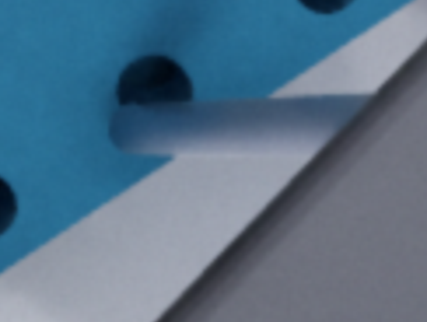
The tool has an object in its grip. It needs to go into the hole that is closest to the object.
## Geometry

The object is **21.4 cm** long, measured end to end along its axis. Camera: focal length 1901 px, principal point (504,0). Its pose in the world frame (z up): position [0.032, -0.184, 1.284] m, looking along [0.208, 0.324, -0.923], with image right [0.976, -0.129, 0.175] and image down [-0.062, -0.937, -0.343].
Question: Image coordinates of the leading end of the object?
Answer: (132,129)

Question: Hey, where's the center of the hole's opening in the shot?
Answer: (155,92)

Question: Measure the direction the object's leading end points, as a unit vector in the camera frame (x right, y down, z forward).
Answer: [-0.48, 0.09, 0.88]

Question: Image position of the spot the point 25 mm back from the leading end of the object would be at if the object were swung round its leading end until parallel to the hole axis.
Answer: (146,188)

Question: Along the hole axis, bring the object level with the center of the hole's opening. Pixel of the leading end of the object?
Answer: (130,118)

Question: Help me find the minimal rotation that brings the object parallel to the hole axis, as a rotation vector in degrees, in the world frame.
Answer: [15, -13, -8]

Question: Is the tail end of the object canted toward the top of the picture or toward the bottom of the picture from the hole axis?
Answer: Up

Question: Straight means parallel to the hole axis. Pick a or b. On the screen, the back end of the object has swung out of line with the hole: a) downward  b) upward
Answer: b

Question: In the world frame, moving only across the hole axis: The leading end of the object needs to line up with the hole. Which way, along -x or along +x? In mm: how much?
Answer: +x, 3 mm

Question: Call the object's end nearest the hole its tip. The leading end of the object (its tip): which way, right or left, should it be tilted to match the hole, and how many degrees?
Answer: Right, 15°

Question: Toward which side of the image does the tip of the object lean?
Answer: Left

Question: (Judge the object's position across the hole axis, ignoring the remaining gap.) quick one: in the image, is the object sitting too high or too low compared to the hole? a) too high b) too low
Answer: b

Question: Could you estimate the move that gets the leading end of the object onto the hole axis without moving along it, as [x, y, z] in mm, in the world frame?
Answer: [3.1, 2.6, 1.5]

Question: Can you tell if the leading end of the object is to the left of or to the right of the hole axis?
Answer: Left

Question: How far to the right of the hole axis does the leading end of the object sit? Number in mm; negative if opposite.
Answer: -3
